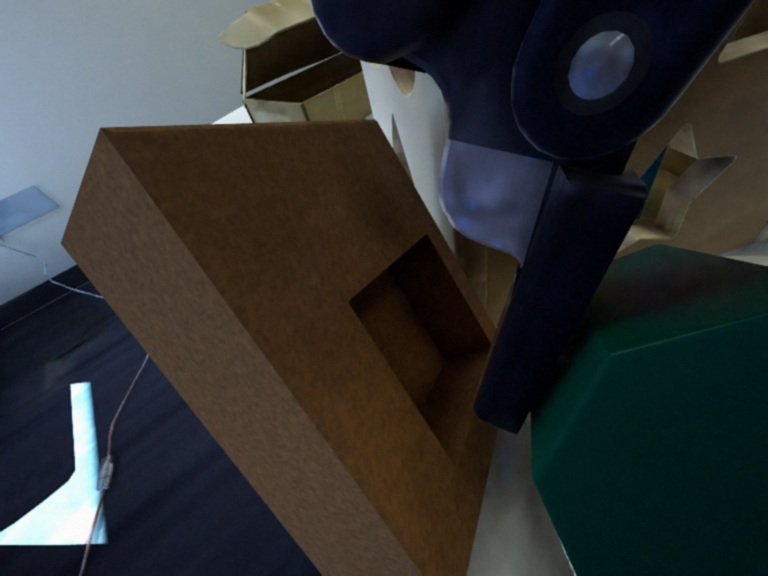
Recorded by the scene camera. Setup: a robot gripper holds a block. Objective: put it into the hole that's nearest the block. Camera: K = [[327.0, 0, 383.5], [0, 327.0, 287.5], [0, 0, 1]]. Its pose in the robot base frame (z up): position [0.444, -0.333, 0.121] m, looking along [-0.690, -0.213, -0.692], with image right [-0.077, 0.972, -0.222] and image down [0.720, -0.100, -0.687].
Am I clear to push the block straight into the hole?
Not yet. Tilt the block's rear end 3° toward the bottom of the picture and 10° toward the viewer, pivoting on its leading end. Turn it 11° anticlockwise, as seen from its rear end. Shift the block 22.3 mm toward the top of the picture and 8.9 mm away from the viewer. Then slide it straight in.
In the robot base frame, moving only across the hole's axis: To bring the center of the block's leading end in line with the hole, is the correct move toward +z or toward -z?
+z
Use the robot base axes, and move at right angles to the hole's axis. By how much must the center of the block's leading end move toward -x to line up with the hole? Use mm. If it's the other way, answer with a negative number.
23.7
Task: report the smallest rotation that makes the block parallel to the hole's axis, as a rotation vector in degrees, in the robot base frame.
[7, 3, -7]
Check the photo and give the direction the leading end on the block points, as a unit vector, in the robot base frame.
[0.03, -0.93, -0.37]
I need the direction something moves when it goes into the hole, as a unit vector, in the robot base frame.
[-0.10, -0.87, -0.48]
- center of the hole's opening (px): x=439, y=331
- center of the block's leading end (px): x=550, y=433
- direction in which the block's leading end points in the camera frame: [-0.82, 0.37, 0.44]
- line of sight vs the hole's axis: 60°
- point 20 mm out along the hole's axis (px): x=522, y=304
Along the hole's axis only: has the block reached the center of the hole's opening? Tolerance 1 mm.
no
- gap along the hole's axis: 20.1 mm
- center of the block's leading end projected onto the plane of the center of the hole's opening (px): x=443, y=442
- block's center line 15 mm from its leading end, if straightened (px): x=667, y=424
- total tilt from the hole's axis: 10°
